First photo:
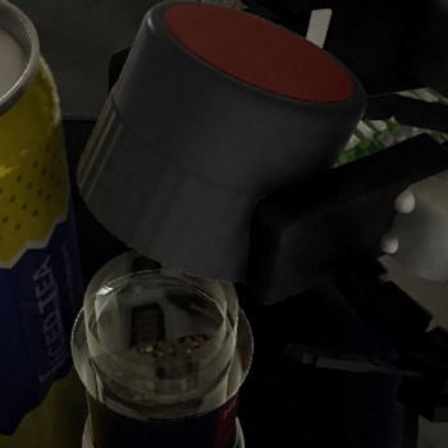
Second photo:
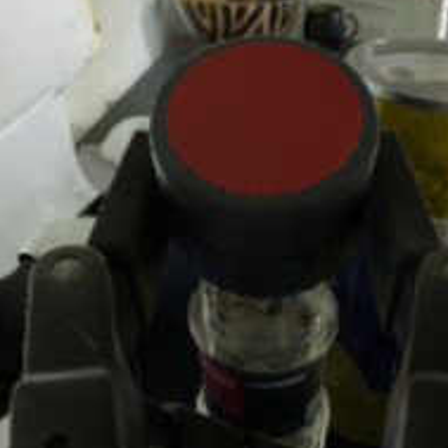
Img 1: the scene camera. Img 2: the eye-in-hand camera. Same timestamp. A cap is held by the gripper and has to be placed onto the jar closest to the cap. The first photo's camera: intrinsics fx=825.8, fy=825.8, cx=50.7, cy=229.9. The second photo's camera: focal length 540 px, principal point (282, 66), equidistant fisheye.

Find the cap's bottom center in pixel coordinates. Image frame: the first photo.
(183, 206)

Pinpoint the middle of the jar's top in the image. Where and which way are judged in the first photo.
(160, 302)

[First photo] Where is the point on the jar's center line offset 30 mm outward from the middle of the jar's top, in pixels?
(158, 205)

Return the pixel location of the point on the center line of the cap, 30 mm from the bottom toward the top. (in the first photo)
(249, 69)

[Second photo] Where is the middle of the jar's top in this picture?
(264, 276)

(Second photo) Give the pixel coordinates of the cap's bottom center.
(265, 206)

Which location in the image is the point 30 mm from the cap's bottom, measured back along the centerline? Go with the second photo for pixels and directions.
(264, 123)

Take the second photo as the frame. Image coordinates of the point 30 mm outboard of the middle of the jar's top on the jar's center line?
(265, 179)

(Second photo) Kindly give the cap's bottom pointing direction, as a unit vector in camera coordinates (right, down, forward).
[-0.02, 0.70, 0.72]

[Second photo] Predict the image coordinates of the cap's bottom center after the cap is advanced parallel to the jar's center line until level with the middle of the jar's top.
(264, 291)

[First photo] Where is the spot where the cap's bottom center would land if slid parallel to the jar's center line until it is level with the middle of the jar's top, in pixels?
(182, 291)

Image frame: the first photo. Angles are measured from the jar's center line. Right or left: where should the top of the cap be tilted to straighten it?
left

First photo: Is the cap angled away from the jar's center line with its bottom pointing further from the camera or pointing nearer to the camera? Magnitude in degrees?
nearer, 13.9°

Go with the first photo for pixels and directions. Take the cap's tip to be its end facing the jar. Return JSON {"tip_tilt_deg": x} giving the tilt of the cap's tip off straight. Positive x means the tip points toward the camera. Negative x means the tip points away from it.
{"tip_tilt_deg": 13.9}

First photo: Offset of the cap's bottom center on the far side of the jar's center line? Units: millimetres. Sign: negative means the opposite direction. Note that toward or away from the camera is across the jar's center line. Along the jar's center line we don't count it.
3.2

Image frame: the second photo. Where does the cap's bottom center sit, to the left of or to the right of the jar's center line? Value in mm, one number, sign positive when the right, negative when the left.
0.1
